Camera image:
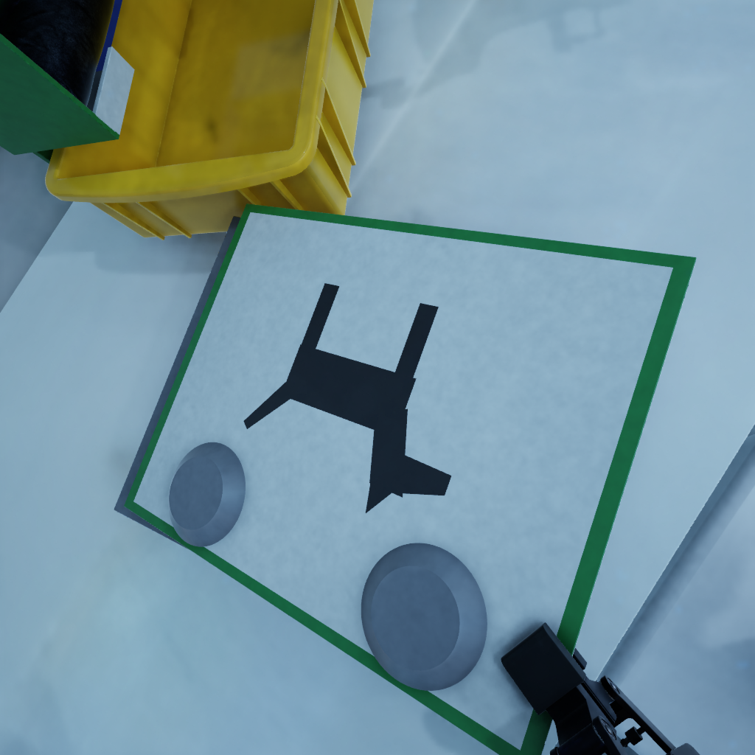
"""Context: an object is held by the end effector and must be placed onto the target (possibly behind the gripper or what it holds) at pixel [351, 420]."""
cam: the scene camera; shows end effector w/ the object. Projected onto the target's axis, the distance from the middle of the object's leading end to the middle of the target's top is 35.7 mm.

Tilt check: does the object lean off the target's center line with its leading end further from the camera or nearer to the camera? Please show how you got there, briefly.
If it were straight, the object would be seen about 23° from end-on
It's seen about 31° from end-on
Its back end leans 31 - 23 = 8° further from the camera, so its leading end points nearer to the camera
Answer: nearer

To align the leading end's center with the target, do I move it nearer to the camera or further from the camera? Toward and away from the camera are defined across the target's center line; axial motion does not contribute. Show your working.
Leading end at (353, 410), target at (351, 420)
Gap along the axis ≈ 35.7 mm
Pushed straight on, it lands at (377, 421)
Its miss has a component of 25.1 px nearer to the camera
Scale that way ≈ 1.81 px/mm
Offset = 25.1 / 1.81 = 13.9 mm
Answer: further

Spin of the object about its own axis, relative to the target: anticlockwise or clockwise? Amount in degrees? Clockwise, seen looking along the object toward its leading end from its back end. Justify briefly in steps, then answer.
Across its leading end, its midline runs from (280, 605) to (420, 227)
Matched to the target, that would run from (282, 606) to (418, 227)
So it's rolled about 1° clockwise
Answer: clockwise, 1°

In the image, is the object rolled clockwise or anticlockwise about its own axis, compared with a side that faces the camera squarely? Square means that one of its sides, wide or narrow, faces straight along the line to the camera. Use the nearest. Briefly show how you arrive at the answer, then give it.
Across its leading end, its midline runs from (280, 605) to (420, 227)
Square to the camera, that would run from (276, 602) to (424, 228)
So it's rolled about 2° anticlockwise
Answer: anticlockwise
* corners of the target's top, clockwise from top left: (232, 214), (662, 302), (532, 735), (111, 510)
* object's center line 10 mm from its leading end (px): (341, 405)
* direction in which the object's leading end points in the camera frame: [0.44, 0.25, 0.86]
